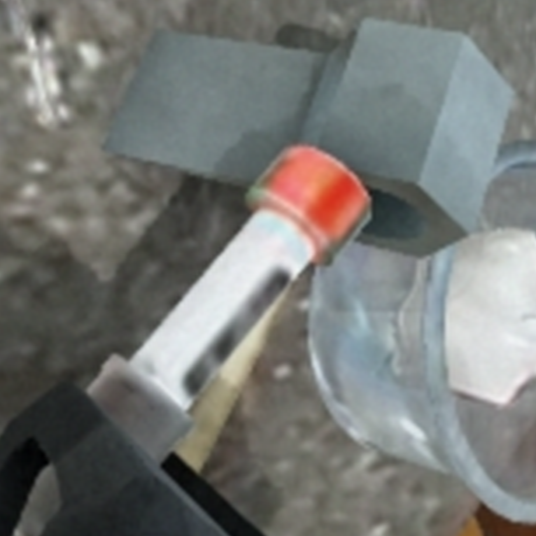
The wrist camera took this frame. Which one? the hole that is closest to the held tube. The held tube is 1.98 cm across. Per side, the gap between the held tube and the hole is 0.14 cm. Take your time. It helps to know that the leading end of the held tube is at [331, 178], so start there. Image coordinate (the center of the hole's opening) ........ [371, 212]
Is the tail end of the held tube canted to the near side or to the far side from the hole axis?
far side
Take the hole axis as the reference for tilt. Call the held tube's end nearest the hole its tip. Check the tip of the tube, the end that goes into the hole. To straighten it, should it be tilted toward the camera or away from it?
Away from it
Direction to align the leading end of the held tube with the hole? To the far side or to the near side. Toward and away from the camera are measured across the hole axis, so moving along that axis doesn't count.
far side
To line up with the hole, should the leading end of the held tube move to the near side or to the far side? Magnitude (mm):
far side, 18.6 mm
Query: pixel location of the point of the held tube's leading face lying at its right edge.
[375, 210]
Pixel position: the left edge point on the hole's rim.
[316, 194]
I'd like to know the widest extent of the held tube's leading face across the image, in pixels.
110 px
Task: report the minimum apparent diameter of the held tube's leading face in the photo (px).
39 px
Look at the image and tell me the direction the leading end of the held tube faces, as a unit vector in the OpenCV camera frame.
[0.64, -0.73, 0.23]
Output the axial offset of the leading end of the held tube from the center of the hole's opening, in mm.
4.1 mm
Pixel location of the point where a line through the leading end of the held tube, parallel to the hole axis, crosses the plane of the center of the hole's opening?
[338, 159]
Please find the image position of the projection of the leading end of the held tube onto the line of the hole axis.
[365, 230]
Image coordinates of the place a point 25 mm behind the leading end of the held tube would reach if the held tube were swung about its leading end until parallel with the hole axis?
[288, 301]
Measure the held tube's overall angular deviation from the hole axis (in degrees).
19.5 degrees
